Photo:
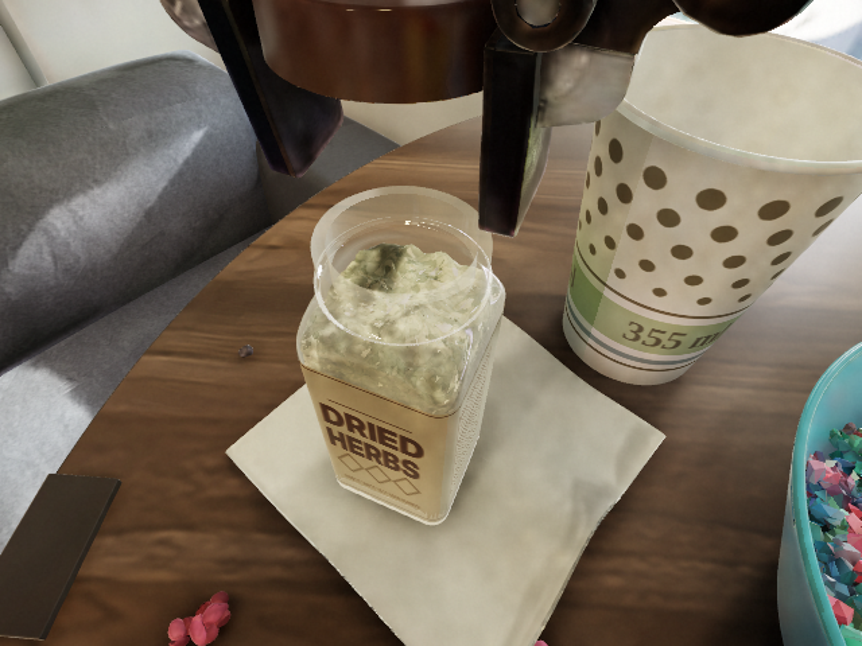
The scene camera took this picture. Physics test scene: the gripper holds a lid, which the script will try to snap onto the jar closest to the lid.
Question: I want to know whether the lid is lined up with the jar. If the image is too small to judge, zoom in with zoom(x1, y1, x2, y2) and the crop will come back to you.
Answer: zoom(140, 0, 670, 530)
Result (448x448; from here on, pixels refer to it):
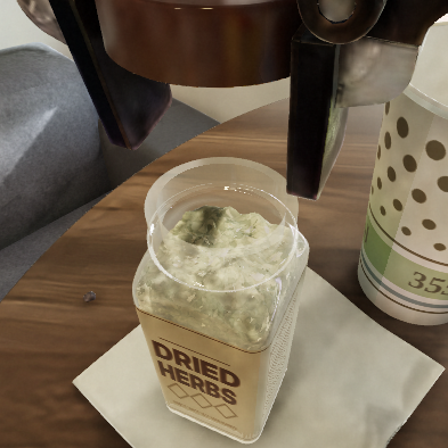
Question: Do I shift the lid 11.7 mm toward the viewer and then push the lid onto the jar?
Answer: Yes. It's already straight, so go ahead.
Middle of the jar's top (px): (221, 201)
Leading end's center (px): (217, 36)
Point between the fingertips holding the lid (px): (227, 150)
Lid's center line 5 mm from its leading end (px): (216, 9)
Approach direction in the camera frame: [-0.02, 0.64, 0.76]
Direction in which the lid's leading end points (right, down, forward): [-0.02, 0.65, 0.76]
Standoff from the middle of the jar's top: 33.6 mm
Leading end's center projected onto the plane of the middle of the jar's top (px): (221, 172)
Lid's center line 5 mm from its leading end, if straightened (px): (216, 9)
